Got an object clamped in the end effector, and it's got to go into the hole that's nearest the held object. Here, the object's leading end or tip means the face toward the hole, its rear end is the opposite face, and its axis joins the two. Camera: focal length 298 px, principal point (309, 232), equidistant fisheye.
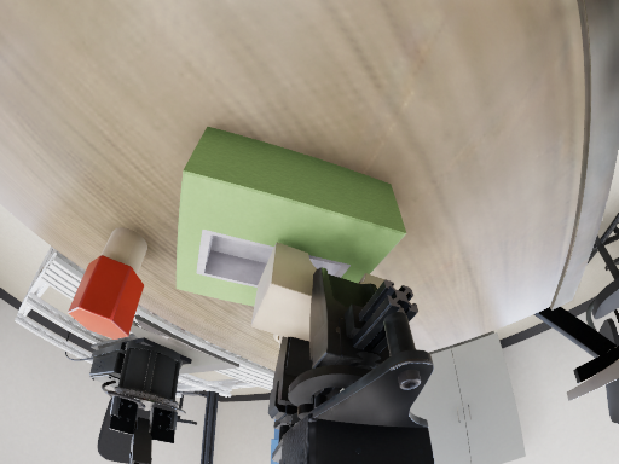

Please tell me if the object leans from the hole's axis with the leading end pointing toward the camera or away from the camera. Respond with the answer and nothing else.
away

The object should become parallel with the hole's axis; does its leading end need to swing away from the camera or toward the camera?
toward

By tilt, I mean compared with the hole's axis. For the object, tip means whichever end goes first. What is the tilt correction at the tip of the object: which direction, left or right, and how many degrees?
Left, 1.9°

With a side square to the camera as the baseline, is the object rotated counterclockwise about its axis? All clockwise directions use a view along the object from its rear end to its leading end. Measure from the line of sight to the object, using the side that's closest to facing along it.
no

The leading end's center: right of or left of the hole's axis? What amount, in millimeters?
right, 29.1 mm

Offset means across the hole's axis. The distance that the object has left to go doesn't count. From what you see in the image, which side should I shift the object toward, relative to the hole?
The left

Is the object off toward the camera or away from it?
toward

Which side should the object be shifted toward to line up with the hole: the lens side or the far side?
the far side
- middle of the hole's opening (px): (269, 270)
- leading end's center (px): (325, 283)
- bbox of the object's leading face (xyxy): [257, 241, 391, 316]
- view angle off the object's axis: 42.0°
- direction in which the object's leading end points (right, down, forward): [0.01, -0.53, 0.85]
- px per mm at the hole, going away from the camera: 1.1
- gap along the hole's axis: 9.8 mm
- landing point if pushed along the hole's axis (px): (324, 268)
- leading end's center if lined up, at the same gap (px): (268, 285)
